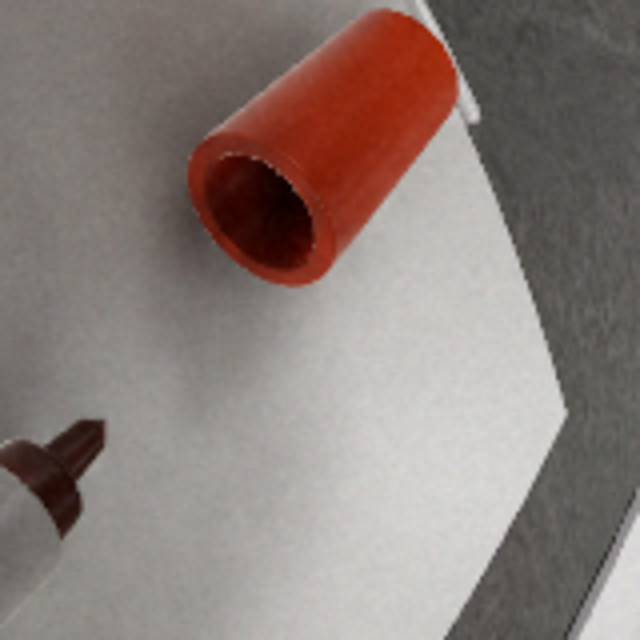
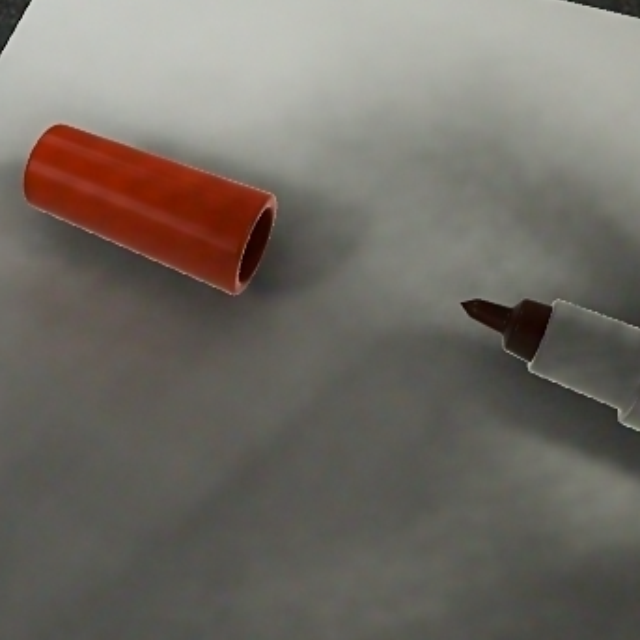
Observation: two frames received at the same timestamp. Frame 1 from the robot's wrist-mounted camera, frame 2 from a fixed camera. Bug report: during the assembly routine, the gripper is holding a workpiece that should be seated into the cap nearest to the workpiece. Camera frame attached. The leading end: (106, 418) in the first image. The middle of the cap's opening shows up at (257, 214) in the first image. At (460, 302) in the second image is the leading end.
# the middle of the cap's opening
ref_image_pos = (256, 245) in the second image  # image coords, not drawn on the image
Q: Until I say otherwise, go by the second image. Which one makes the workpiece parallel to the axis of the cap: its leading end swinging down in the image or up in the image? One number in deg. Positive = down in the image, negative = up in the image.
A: 0
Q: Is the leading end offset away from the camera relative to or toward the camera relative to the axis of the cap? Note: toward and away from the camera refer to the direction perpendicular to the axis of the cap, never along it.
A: toward
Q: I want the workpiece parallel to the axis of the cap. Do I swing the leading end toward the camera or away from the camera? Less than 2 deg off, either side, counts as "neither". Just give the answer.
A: neither
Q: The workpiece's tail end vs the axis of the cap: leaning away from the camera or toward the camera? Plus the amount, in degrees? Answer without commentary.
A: 0 deg
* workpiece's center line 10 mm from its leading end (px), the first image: (28, 494)
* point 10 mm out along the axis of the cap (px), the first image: (203, 267)
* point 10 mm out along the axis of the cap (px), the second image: (317, 269)
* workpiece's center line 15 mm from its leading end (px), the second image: (561, 342)
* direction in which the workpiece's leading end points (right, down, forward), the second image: [-0.92, -0.36, 0.16]
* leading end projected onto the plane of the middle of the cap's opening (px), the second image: (258, 225)
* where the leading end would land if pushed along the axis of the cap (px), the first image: (297, 223)
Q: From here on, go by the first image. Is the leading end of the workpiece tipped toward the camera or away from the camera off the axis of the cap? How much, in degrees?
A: 0 deg
